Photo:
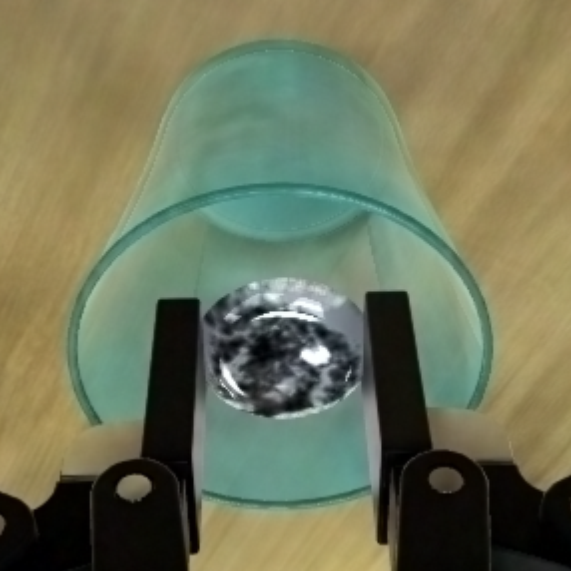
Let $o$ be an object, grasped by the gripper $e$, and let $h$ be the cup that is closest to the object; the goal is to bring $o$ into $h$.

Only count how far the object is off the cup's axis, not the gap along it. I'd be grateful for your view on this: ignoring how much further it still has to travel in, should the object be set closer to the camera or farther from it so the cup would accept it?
farther
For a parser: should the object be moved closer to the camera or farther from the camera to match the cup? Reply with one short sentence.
It should be moved farther from the camera.
